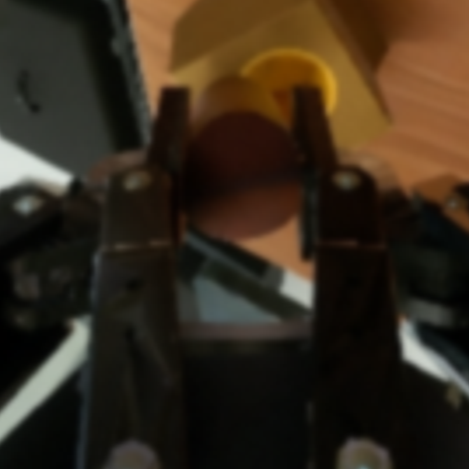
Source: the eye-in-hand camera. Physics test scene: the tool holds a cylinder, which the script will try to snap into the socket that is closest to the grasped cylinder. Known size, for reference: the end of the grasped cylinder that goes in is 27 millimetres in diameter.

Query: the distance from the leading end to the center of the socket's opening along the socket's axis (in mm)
7.0

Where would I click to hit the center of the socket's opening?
(284, 94)

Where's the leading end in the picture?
(235, 120)

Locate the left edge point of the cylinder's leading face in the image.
(190, 125)

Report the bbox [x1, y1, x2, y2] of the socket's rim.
[238, 54, 330, 132]

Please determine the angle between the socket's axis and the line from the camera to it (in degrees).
35.9

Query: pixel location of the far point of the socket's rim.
(287, 132)

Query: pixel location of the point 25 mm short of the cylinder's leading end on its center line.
(237, 137)

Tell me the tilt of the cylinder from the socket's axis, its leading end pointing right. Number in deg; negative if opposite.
-2.6

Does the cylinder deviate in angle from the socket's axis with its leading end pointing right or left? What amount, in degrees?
2.6° left

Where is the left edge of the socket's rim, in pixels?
(238, 98)

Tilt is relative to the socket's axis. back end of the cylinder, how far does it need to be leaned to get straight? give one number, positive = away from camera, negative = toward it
+27.1°

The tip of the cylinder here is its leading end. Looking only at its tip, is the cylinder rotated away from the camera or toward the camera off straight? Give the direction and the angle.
Away from the camera, 27.1°

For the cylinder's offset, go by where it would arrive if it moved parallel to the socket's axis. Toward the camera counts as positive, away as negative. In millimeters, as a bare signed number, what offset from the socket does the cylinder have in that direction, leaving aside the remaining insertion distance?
-2.5

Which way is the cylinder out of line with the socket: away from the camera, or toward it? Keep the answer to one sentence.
It is out of line away from the camera.

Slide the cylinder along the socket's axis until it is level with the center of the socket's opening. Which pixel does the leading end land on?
(234, 106)
